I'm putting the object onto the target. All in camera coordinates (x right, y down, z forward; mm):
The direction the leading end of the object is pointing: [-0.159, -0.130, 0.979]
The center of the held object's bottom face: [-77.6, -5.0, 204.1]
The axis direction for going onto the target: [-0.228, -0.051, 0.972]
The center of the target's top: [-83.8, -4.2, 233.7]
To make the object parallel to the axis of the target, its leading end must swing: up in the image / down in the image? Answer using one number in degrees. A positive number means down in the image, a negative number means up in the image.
+4.5

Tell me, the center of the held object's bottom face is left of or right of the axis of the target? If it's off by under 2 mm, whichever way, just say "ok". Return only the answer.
ok

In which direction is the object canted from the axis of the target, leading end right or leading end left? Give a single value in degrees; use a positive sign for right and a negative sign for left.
+4.0

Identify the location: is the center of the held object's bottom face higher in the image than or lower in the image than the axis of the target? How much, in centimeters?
Higher, 0.24 cm
